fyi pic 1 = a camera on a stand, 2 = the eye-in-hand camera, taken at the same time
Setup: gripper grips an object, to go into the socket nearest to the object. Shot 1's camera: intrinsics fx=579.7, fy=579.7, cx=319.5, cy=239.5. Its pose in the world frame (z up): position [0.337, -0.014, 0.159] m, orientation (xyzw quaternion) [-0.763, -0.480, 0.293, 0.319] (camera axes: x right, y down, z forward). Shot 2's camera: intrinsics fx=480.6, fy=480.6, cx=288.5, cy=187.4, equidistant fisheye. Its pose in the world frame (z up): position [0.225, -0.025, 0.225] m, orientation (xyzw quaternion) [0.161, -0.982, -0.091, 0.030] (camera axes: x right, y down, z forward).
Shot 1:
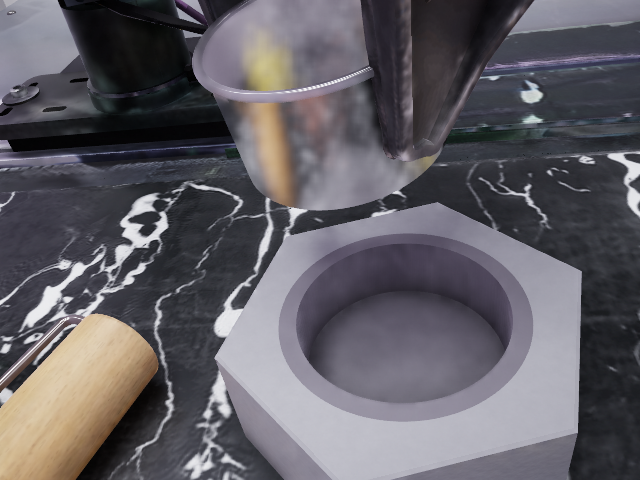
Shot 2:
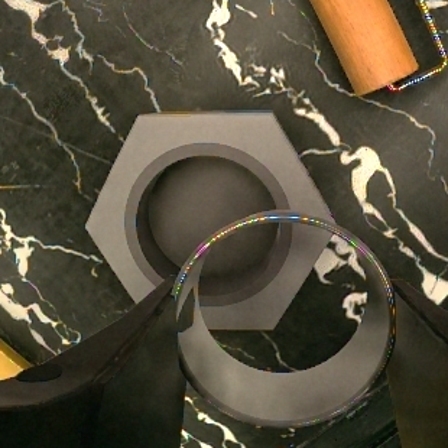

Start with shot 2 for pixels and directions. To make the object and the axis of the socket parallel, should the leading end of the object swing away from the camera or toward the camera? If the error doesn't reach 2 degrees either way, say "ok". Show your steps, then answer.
Leading end at [282, 295]
30 mm back along its center line: [282, 323]
If it were straight, that would be at [284, 339]
The difference has a component of 14.6 px toward the camera
At about 3.25 px/mm, that's 14.6 / 3.25 = 4.5 mm
Its tail end leans asin(4.5 / 30) = 9° that way, so its leading end points away from the camera
Answer: toward
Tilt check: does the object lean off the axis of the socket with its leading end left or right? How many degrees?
3 degrees right
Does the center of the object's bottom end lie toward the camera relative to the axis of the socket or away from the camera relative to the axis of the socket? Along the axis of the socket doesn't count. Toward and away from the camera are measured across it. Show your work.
Shot 2: leading end at [282, 295], socket at [206, 228]
Shot 1: leading end at [344, 138], socket at [401, 312]
Let g be the gap along the axis, d the offset away from shot 2's camera, and s the offset to the right in shot 2
s ≈ 31.7 mm
In shot 2 it looks 8.8 mm out along the axis: 0.3 g + 0.92 d - 0.26 s = 8.8
In shot 1 it looks 48.8 mm out along the axis: 0.68 g + 0.38 d + 0.62 s = 48.8
Solving: g = 39.8 mm, d = 5.6 mm
Answer: away
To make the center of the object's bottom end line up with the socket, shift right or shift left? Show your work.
Leading end at [282, 295], socket at [206, 228]
Gap along the axis ≈ 39.4 mm
Pushed straight in, it lands at [280, 256]
Its miss has a component of 78.5 px right
Scale that way ≈ 2.47 px/mm
Offset = 78.5 / 2.47 = 31.8 mm
Answer: left
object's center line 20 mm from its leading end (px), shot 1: [327, 75]
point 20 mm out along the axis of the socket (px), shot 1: [397, 258]
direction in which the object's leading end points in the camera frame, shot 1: [0.25, 0.68, 0.69]
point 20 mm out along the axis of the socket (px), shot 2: [199, 243]
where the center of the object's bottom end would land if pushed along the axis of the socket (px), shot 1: [358, 246]
